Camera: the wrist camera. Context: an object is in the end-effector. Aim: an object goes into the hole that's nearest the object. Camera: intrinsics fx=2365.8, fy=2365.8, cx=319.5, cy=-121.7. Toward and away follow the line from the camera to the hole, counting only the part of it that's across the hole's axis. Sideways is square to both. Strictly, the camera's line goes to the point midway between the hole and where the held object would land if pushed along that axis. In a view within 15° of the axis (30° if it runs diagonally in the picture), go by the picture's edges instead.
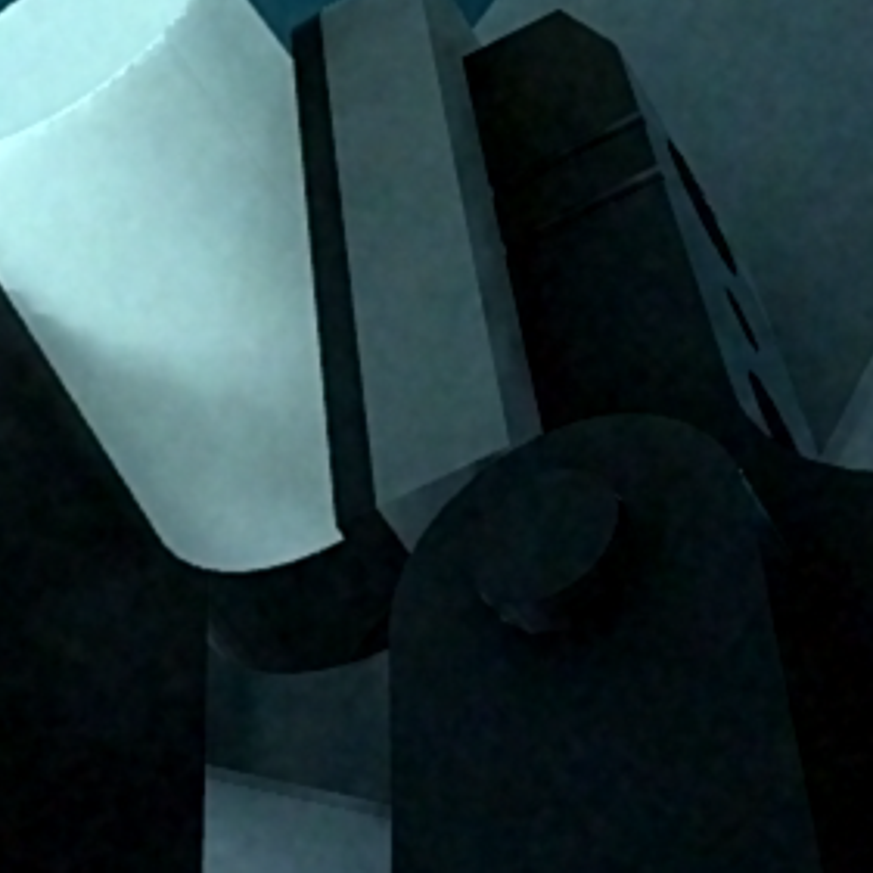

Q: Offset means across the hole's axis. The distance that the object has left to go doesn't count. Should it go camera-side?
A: No.
